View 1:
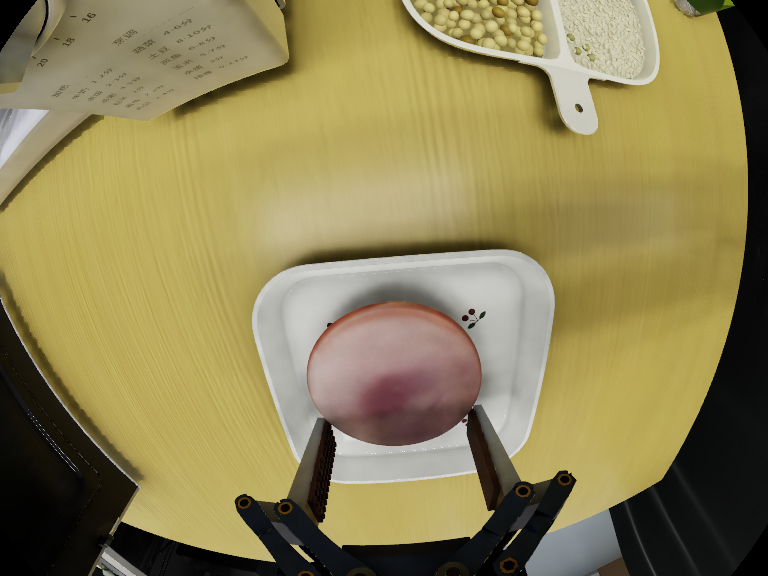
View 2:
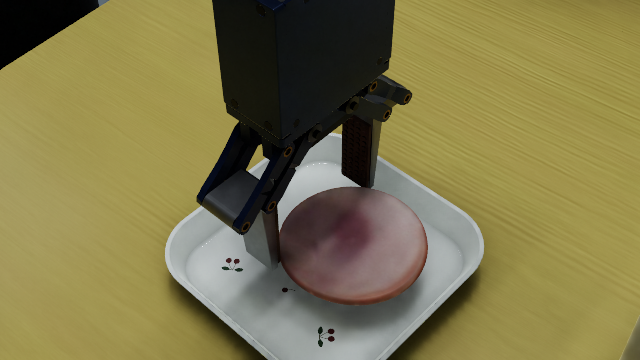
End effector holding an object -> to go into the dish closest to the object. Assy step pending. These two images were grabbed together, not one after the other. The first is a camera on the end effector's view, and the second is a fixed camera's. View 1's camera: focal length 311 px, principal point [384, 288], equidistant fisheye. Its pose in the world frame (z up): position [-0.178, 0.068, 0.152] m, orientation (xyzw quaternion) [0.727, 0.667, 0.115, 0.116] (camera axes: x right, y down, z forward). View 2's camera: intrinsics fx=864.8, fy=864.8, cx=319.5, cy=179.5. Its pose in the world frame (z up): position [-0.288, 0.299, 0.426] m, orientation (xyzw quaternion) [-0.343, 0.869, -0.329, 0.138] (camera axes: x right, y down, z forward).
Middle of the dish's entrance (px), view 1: [411, 398]
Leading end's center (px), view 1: [395, 382]
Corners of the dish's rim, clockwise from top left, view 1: [244, 276], [555, 251], [518, 462], [307, 481]
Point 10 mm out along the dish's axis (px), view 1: [413, 410]
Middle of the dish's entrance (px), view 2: [324, 244]
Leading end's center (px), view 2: [352, 245]
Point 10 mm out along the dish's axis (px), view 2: [324, 233]
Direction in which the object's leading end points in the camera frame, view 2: [0.00, 0.68, 0.74]
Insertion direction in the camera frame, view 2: [0.01, 0.67, 0.75]
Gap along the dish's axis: 5 mm
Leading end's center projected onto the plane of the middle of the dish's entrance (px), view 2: [352, 250]
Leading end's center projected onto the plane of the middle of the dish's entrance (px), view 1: [395, 376]
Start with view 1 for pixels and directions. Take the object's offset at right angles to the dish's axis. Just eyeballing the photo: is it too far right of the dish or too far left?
It's too far left.
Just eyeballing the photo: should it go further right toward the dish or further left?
It should go further right.
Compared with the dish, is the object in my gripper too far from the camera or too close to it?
It's too close to the camera.
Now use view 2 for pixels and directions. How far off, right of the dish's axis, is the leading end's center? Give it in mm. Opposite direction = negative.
16
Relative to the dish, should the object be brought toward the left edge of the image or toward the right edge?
It should be brought toward the left edge.
